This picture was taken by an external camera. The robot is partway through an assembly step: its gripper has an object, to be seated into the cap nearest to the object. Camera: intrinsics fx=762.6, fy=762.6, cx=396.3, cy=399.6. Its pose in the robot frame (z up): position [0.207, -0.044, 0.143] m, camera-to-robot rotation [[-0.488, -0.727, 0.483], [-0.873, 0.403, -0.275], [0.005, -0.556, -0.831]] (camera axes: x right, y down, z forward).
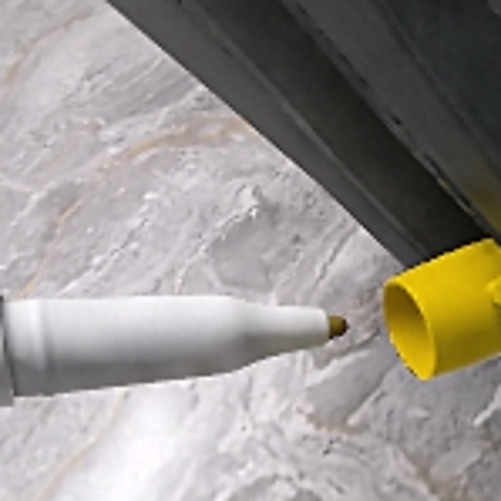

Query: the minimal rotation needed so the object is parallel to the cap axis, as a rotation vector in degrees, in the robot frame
[-12, -1, 10]

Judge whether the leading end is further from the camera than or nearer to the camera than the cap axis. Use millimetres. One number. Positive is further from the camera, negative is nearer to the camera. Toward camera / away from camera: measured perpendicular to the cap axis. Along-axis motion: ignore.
6.2

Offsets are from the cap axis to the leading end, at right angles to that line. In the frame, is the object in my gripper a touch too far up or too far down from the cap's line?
up

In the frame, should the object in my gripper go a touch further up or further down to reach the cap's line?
down

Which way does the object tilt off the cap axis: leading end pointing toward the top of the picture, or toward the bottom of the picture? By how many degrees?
15° down

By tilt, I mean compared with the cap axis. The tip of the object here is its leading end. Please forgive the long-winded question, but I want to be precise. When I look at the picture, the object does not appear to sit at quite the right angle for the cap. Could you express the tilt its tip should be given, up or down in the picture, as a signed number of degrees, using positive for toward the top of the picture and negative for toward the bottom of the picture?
+15°

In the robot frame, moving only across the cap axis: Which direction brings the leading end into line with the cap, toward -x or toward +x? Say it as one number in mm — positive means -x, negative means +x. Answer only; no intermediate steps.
5.8

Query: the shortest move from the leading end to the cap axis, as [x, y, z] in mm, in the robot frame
[-5.8, -0.2, 3.4]

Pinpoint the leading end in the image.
(348, 325)

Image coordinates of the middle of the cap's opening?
(407, 330)

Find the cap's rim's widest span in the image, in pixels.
95

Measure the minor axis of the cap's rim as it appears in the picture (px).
36

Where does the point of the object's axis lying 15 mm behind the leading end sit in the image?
(205, 335)

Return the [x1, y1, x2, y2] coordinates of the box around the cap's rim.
[384, 285, 432, 374]

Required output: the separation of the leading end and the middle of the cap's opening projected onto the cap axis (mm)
3.7

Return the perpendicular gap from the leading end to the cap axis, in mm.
6.7
